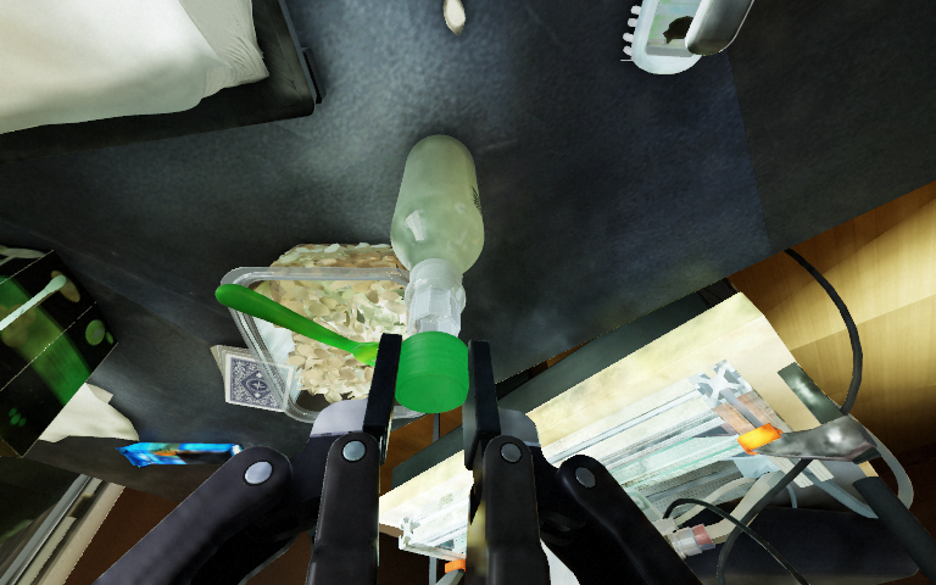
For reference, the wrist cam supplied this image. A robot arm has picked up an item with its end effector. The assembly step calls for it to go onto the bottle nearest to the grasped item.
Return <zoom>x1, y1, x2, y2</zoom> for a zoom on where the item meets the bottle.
<zoom>370, 290, 530, 450</zoom>
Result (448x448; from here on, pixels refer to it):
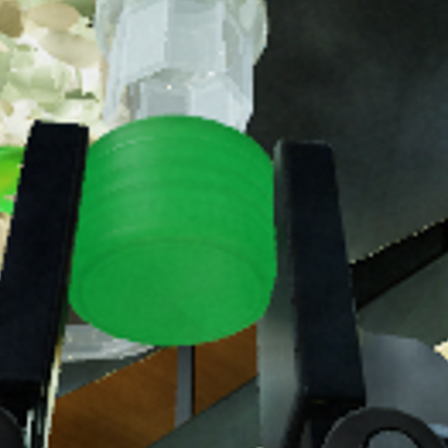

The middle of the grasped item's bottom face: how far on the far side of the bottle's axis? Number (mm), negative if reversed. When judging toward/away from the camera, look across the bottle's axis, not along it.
+1.6

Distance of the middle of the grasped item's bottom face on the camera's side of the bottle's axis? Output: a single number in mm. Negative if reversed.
-1.6
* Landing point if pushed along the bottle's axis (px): [177, 123]
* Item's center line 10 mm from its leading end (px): [173, 238]
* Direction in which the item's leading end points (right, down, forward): [-0.05, -0.67, 0.74]
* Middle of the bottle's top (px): [177, 114]
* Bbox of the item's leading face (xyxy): [76, 106, 272, 230]
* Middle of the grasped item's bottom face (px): [175, 172]
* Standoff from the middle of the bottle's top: 8.7 mm
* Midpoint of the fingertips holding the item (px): [177, 190]

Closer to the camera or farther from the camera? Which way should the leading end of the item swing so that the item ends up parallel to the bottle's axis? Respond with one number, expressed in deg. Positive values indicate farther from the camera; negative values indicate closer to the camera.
+2

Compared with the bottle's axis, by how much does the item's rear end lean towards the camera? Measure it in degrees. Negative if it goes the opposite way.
-2
